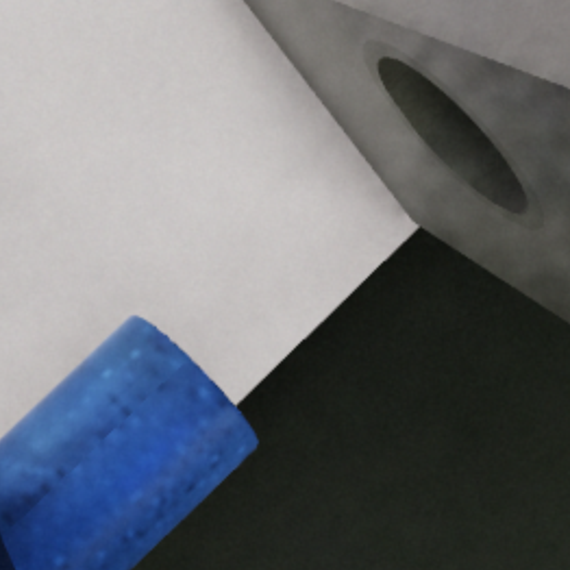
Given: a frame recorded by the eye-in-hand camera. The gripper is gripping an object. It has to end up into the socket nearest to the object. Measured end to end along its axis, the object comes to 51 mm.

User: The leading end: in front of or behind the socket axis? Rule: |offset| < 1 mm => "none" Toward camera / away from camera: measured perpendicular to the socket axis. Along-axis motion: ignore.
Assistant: none

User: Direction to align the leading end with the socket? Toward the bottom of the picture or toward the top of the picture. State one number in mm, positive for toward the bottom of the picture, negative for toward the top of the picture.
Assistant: +0.3

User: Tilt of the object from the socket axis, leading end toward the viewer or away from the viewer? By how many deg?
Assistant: away, 11°

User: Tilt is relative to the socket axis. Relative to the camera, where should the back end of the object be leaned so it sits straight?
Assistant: Away from the camera
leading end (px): (200, 375)
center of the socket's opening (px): (451, 137)
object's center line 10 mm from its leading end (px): (110, 461)
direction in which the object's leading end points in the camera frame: [0.72, -0.69, 0.09]
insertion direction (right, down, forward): [0.72, -0.69, -0.11]
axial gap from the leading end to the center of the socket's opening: 27.1 mm
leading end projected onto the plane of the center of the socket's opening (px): (449, 134)
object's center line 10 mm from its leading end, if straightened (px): (112, 460)
